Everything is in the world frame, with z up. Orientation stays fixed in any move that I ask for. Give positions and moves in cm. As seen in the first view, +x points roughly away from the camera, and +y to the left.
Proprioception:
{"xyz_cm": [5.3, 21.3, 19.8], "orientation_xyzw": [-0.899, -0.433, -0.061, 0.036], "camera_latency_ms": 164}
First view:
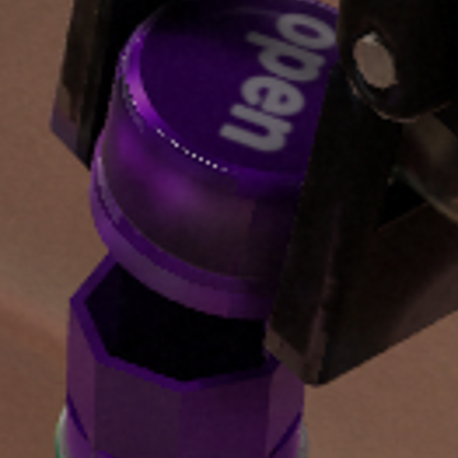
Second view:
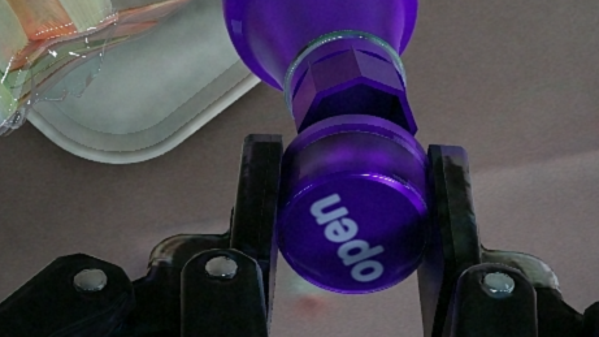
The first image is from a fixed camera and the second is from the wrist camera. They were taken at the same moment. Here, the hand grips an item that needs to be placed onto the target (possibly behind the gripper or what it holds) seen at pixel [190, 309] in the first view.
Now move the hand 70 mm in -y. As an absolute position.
[5.3, 14.3, 19.8]
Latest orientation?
[-0.899, -0.433, -0.061, 0.036]
